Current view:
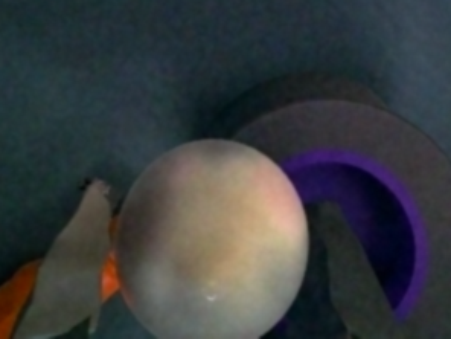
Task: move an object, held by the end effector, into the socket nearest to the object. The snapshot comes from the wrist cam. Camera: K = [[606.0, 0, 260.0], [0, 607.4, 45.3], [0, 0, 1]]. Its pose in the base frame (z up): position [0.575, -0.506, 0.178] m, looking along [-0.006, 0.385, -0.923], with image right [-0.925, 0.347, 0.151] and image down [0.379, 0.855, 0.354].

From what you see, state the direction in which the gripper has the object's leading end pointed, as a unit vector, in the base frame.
[0.05, 0.44, -0.90]
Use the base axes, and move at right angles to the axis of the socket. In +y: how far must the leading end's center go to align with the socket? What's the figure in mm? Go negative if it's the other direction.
14
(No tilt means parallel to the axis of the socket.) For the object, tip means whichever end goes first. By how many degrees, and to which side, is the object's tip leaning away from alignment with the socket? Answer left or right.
3.7 degrees, left
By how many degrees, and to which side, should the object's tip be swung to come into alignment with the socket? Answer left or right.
3.7 degrees, right
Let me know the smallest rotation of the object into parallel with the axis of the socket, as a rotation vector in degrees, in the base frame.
[3, 3, 1]
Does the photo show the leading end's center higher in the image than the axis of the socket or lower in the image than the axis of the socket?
higher
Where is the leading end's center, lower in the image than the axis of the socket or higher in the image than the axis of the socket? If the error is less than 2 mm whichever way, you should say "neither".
higher
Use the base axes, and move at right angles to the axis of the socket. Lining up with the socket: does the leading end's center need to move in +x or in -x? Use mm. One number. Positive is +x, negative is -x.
-21
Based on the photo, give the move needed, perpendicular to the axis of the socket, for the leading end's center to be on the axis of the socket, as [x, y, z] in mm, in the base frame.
[-21.0, 14.2, 7.7]
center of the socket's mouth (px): (330, 248)
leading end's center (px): (213, 234)
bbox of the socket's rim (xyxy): [246, 162, 415, 337]
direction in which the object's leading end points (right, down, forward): [-0.03, 0.08, 1.00]
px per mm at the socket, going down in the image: 4.4
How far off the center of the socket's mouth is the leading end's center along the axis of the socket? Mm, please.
Unclear when looking along the axis: probably 16 to 32 mm. A side view would help.
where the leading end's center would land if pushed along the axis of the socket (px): (222, 217)
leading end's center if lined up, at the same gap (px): (338, 271)
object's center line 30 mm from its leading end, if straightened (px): (192, 275)
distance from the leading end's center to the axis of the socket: 26 mm
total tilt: 3.9°
